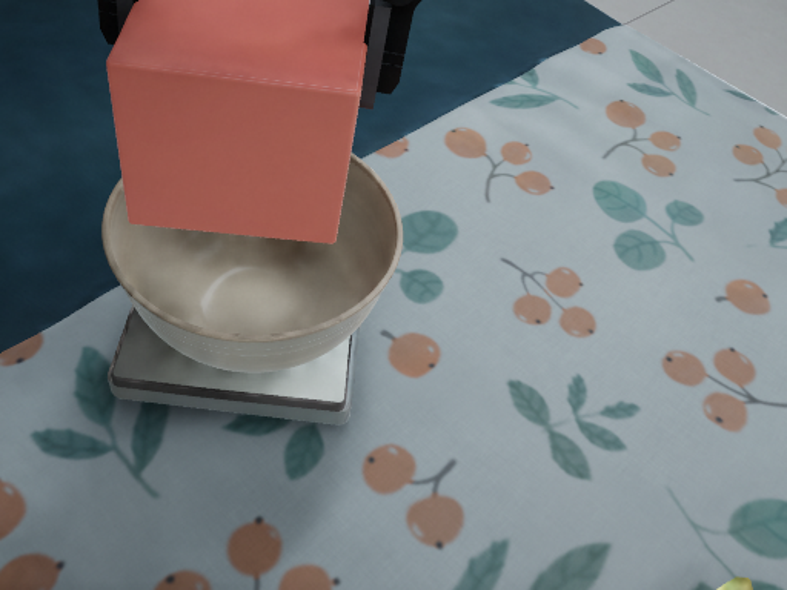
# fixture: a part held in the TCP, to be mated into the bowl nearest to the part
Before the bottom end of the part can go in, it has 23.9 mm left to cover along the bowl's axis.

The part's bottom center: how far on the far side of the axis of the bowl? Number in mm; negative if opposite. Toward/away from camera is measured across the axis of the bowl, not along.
+6
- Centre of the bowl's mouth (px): (256, 219)
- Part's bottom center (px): (251, 164)
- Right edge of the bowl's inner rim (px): (396, 223)
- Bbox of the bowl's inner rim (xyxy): [109, 128, 396, 333]
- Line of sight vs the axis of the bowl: 44 degrees
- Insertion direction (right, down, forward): [-0.14, 0.63, 0.77]
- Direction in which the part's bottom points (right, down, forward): [-0.17, 0.61, 0.78]
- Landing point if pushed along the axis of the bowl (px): (251, 209)
